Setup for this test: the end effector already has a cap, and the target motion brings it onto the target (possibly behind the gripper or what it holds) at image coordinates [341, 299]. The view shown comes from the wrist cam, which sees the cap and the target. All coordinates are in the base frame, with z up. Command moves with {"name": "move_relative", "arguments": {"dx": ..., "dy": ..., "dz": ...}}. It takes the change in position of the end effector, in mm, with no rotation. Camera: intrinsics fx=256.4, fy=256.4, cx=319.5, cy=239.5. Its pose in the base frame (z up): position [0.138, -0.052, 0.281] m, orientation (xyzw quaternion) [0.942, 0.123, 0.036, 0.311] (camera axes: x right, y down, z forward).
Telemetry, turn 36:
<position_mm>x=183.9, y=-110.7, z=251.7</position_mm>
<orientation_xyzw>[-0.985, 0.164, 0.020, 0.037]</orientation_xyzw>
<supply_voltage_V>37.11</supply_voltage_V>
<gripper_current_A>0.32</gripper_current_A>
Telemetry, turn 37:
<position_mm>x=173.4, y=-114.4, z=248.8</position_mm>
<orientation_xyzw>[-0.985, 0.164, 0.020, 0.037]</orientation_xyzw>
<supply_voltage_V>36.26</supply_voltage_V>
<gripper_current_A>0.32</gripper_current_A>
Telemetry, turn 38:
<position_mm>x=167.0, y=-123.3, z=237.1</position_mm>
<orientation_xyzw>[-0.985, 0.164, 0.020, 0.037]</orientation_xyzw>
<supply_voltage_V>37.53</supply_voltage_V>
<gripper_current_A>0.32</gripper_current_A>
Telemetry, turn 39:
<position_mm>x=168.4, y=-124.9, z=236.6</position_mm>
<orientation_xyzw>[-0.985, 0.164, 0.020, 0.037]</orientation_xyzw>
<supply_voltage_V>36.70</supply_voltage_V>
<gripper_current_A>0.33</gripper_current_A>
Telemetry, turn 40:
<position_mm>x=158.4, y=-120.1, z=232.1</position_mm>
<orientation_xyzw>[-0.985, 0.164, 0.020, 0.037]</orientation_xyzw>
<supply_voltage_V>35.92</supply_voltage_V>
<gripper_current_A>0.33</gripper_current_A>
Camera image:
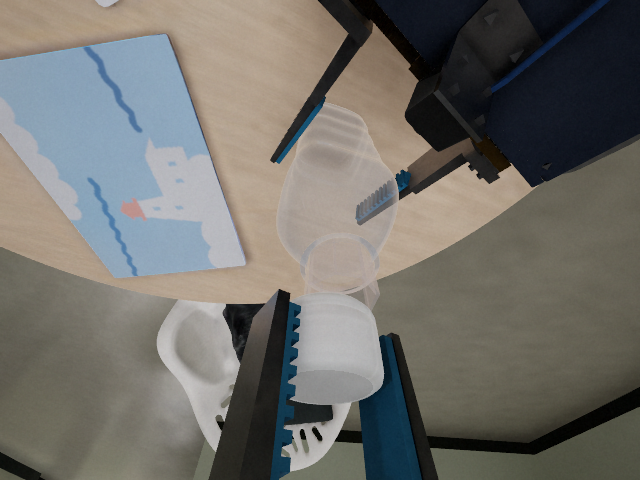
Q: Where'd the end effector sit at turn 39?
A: x=168.4, y=-124.9, z=236.6
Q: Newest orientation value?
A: [-0.985, 0.164, 0.020, 0.037]
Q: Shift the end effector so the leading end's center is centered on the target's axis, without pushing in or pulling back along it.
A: {"name": "move_relative", "arguments": {"dx": 5.4, "dy": 2.3, "dz": 0.0}}
